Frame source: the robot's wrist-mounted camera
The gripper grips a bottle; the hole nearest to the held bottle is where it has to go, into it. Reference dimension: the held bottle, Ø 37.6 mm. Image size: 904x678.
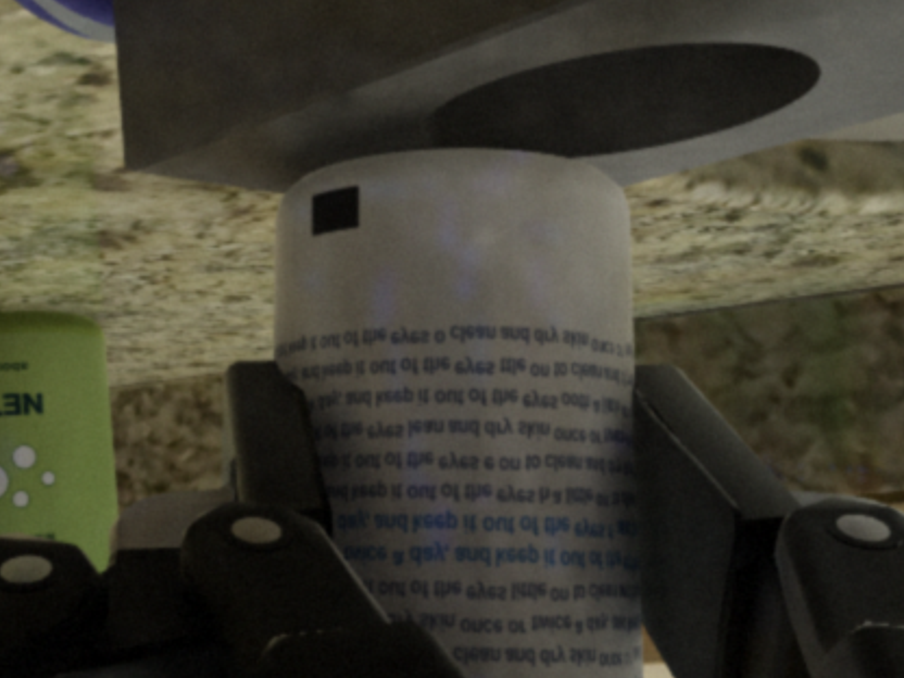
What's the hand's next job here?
Tilt the bottle's back end 5.2 degrees to the right, pivoting on its leading end. Shift the bottle 17.7 mm to the right and 10.2 mm nearer to the camera. Then guide it straight in.
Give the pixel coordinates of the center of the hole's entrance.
(615, 107)
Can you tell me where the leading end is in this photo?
(448, 185)
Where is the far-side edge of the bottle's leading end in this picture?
(459, 221)
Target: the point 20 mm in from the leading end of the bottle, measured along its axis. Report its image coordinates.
(450, 368)
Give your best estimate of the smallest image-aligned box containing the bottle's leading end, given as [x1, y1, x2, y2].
[284, 140, 618, 221]
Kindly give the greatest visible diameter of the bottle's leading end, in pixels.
334
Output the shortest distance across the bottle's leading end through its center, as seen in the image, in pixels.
80
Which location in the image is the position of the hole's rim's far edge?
(611, 153)
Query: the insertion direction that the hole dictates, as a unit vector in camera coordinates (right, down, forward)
[-0.07, -0.98, 0.16]
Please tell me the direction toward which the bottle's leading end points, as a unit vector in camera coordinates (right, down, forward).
[0.02, -0.99, 0.16]
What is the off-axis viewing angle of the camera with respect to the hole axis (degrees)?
74.9
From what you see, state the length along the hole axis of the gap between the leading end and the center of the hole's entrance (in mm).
3.3
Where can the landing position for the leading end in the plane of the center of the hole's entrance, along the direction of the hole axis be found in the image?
(445, 156)
